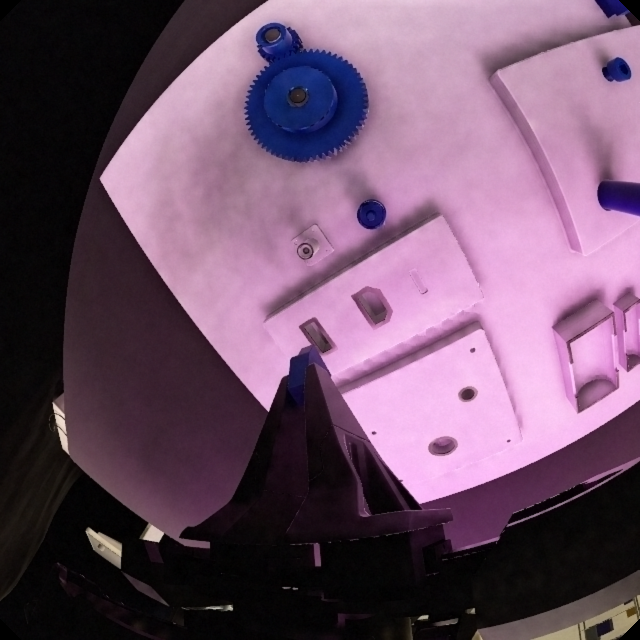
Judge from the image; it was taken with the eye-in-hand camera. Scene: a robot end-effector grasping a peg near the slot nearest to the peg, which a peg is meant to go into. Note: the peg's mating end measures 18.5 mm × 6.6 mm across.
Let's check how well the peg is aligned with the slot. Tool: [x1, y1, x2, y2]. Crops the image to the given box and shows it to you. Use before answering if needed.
[280, 270, 430, 420]
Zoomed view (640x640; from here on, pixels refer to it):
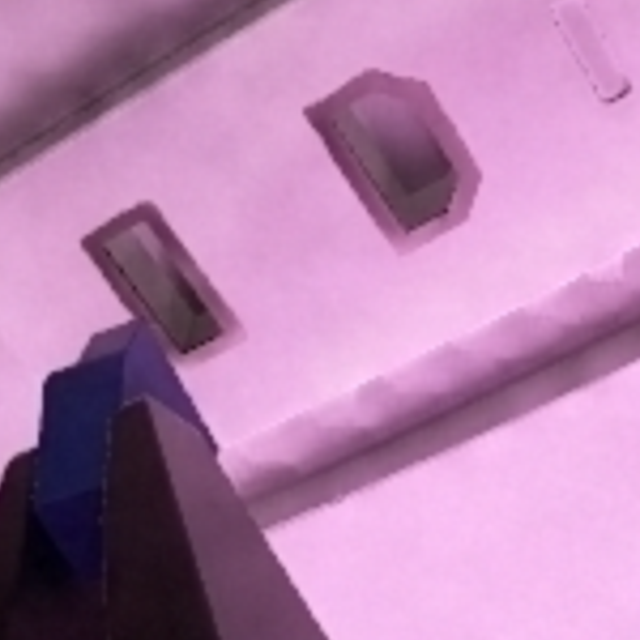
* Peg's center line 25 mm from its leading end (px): [100, 530]
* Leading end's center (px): [157, 393]
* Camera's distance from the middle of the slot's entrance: 17.3 cm
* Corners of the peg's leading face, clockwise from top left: [91, 334], [143, 314], [220, 449], [169, 466]

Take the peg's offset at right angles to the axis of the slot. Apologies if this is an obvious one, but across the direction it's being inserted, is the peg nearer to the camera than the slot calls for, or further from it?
nearer

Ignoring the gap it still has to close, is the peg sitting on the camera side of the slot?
Yes

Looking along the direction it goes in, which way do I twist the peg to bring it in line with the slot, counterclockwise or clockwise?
Twist it 7° counterclockwise.
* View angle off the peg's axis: 34 deg
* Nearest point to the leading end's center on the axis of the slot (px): [106, 422]
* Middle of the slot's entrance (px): [163, 289]
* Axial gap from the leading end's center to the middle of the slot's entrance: 32.2 mm
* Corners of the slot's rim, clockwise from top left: [100, 245], [145, 219], [226, 333], [181, 356]
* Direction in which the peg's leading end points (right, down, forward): [0.20, -0.40, 0.89]
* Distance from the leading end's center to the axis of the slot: 7.5 mm
